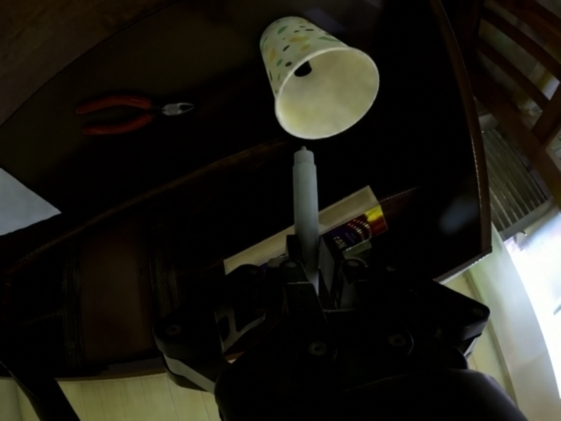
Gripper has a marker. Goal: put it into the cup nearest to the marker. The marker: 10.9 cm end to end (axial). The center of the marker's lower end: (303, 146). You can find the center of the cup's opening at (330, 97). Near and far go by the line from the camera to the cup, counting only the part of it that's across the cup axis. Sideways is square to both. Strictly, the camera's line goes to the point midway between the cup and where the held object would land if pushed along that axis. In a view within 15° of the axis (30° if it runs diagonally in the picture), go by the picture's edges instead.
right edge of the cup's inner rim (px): (375, 73)
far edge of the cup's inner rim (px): (345, 128)
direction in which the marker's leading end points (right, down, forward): [0.00, -0.96, 0.27]
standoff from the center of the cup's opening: 3.08 cm
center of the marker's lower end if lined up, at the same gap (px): (348, 122)
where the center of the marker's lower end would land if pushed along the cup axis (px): (289, 119)

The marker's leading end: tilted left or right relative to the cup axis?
right

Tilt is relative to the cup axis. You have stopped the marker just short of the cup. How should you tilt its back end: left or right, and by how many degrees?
Right, 21°

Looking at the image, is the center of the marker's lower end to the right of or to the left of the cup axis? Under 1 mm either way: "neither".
left

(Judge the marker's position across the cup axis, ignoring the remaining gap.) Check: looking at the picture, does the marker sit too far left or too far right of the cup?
Too far left

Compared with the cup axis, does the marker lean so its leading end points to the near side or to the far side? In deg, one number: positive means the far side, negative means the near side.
-6

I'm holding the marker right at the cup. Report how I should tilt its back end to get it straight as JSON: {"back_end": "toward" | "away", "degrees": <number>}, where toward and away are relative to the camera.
{"back_end": "toward", "degrees": 6}
